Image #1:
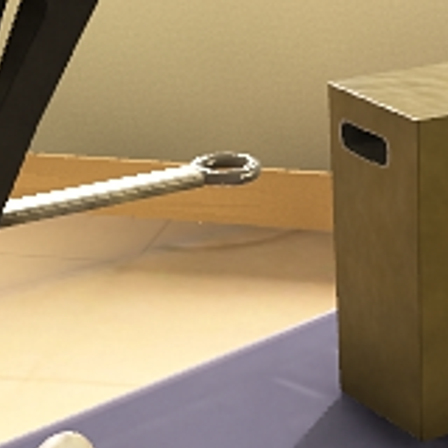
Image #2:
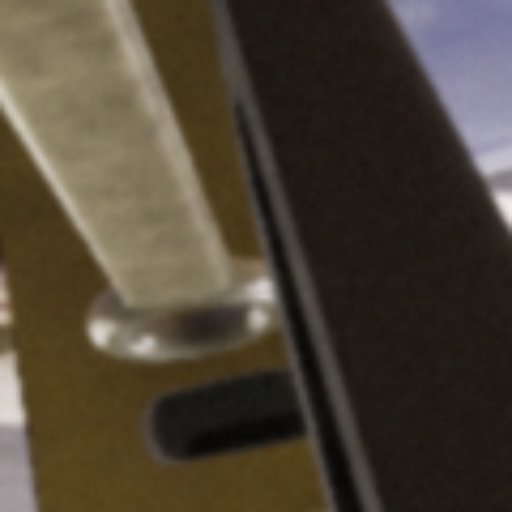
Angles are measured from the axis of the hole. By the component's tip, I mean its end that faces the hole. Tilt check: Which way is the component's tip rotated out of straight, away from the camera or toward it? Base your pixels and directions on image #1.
The tip is rotated 2° toward the camera.
